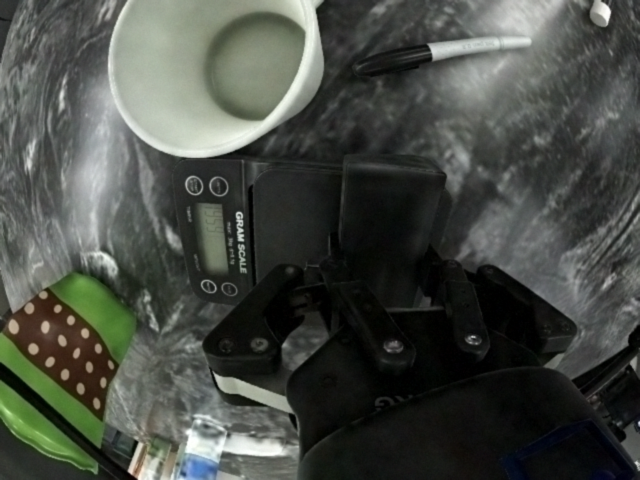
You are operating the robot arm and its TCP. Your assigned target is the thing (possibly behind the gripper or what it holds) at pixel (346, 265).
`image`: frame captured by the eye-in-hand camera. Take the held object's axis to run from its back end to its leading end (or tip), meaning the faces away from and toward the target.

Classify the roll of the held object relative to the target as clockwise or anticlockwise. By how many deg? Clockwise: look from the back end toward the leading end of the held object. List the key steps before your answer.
Across its leading end, its midline runs from (336, 248) to (410, 251)
Matched to the target, that would run from (337, 247) to (409, 252)
So it's rolled about 2° anticlockwise
Answer: 2 degrees anticlockwise
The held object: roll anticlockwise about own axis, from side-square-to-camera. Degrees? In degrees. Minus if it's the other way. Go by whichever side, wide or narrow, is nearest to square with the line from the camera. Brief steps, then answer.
Across its leading end, its midline runs from (336, 248) to (410, 251)
Square to the camera, that would run from (338, 259) to (410, 240)
So it's rolled about 21° clockwise
Answer: -21
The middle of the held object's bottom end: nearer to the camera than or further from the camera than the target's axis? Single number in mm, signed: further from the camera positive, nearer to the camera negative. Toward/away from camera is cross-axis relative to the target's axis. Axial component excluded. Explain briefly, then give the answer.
Leading end at (374, 250), target at (346, 265)
Gap along the axis ≈ 7.8 mm
Pushed straight on, it lands at (373, 243)
Its miss has a component of 17.5 px nearer to the camera
Scale that way ≈ 1.26 px/mm
Offset = 17.5 / 1.26 = 13.9 mm
Answer: -13.9
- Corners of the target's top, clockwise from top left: (251, 166), (458, 188), (410, 332), (259, 321)
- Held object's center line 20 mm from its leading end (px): (379, 268)
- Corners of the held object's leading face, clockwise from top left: (344, 148), (428, 156), (392, 319), (330, 318)
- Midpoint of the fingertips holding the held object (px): (375, 246)
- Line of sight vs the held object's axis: 33 degrees
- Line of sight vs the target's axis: 34 degrees
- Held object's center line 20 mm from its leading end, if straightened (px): (378, 268)
